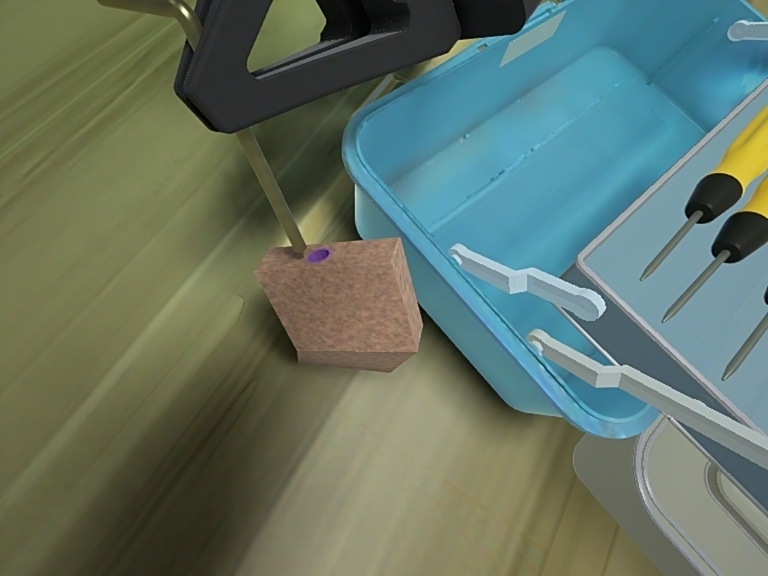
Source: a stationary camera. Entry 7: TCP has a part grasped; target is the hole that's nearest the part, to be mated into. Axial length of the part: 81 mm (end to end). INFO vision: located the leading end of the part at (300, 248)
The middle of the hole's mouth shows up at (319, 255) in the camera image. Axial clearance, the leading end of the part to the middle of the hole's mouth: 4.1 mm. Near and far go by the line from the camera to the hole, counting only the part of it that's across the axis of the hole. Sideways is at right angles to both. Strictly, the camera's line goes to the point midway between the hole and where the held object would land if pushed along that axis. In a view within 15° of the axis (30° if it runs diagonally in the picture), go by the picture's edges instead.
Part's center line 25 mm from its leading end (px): (268, 183)
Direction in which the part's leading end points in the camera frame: [0.27, 0.73, 0.62]
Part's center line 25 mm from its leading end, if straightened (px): (271, 182)
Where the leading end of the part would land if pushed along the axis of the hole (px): (305, 258)
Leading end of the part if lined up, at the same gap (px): (315, 245)
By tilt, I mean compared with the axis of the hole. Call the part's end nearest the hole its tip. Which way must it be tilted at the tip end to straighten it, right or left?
left
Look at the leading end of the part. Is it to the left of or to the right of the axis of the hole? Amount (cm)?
0.47 cm left
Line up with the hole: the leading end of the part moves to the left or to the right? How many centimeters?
0.47 cm right
